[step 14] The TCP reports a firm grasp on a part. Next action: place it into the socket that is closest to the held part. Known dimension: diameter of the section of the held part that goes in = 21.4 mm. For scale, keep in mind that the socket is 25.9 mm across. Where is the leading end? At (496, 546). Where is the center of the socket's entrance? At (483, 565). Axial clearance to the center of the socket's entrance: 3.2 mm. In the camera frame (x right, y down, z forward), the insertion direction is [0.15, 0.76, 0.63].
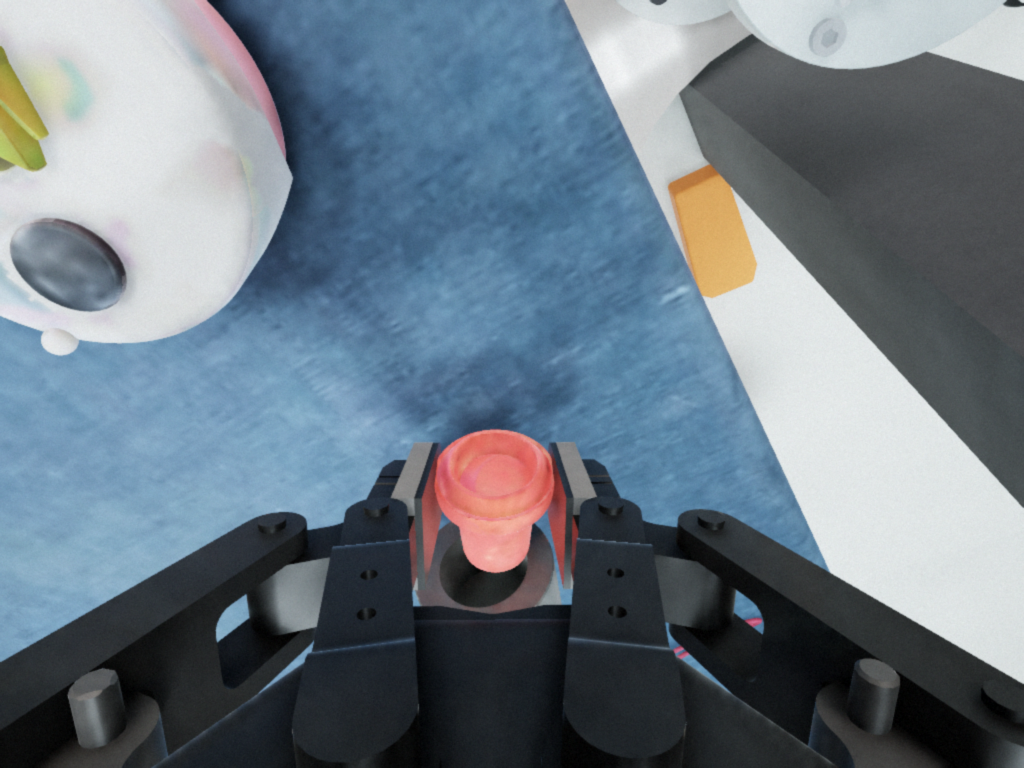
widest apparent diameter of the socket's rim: 90 px
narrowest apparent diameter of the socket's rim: 76 px
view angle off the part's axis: 35°
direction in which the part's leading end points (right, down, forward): [0.00, 0.78, 0.63]
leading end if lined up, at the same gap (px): (481, 559)
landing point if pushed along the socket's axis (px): (498, 553)
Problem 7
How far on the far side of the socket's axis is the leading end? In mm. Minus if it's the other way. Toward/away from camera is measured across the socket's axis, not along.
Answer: +2.5
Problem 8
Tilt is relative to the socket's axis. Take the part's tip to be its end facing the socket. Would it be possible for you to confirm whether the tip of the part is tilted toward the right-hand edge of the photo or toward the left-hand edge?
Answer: It is tilted toward the left-hand edge.
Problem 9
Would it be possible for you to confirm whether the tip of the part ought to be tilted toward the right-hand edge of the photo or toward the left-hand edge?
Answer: It ought to be tilted toward the right-hand edge.
